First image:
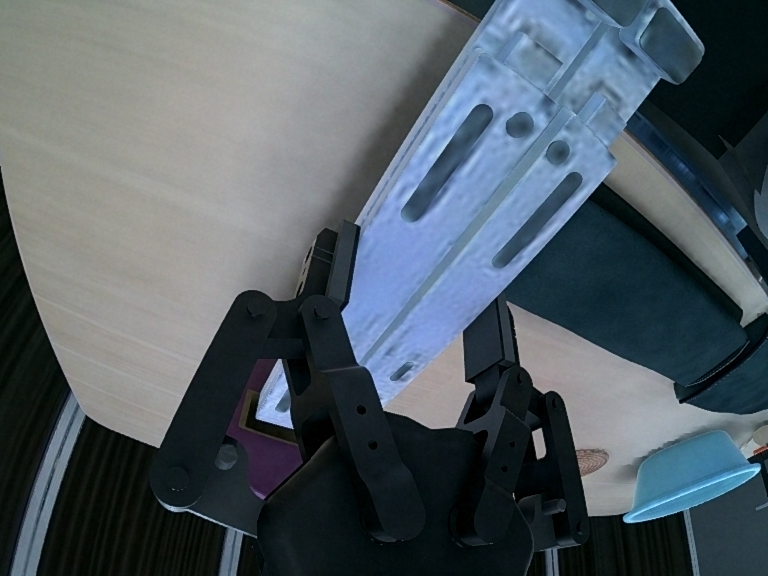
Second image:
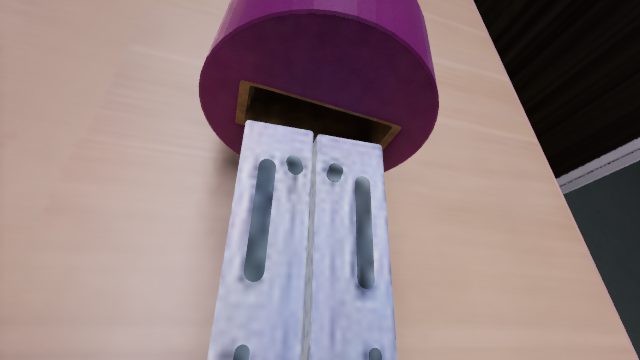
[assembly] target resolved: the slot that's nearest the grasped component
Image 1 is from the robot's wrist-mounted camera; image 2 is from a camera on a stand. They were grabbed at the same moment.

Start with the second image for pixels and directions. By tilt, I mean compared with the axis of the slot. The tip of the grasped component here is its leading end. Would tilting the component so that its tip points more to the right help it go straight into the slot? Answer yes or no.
yes
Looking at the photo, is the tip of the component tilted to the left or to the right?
To the left.
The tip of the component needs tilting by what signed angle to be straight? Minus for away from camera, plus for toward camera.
-5°
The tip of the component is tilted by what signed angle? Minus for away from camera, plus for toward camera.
+5°
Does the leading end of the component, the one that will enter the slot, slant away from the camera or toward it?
toward
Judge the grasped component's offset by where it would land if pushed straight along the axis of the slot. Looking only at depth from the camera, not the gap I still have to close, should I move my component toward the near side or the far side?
Toward the near side.
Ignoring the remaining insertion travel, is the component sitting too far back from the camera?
Yes.
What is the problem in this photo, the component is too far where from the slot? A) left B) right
A
